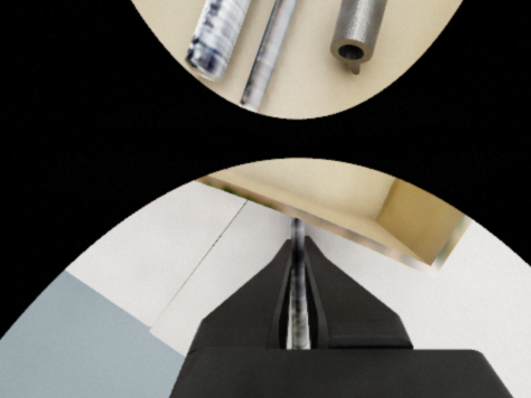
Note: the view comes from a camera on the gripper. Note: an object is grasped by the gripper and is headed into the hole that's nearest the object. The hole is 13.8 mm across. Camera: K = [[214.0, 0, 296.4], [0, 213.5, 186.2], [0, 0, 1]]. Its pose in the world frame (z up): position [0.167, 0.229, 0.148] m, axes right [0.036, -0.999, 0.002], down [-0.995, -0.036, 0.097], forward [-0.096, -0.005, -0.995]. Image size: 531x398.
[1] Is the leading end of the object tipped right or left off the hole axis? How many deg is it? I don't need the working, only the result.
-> 15 deg left
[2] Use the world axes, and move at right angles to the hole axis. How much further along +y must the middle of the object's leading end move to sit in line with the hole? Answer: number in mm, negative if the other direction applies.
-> -5.3
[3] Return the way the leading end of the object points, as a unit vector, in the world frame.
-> [1.00, 0.05, -0.08]
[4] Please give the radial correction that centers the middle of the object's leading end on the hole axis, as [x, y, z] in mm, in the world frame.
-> [-1.1, -5.3, 7.3]
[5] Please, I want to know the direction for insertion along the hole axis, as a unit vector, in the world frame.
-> [0.98, -0.21, 0.00]
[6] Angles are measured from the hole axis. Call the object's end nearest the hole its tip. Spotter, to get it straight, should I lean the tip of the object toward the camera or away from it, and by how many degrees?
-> Toward the camera, 3°
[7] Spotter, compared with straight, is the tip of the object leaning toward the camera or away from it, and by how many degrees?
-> Away from the camera, 3°
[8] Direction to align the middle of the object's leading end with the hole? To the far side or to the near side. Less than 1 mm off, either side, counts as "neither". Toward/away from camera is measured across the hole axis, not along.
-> near side
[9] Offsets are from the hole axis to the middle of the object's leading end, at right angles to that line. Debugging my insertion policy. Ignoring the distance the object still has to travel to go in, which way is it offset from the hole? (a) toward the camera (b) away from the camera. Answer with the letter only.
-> b
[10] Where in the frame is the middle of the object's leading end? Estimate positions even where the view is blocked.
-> (297, 217)
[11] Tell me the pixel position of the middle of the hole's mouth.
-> (350, 52)
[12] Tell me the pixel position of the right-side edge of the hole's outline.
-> (363, 55)
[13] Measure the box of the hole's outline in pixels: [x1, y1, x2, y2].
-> [337, 44, 364, 59]
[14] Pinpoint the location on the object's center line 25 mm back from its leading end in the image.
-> (298, 258)
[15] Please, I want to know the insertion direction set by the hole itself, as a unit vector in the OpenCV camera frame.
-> [0.24, -0.97, -0.09]
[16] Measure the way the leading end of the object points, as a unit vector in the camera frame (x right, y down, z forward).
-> [-0.02, -1.00, -0.02]
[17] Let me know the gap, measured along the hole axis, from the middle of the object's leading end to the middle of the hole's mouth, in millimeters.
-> 95.9
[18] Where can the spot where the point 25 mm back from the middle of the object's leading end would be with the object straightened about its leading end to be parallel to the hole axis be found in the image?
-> (287, 255)
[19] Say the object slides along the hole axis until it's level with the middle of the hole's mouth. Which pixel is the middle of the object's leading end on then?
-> (338, 57)
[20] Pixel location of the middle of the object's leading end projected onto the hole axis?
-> (306, 222)
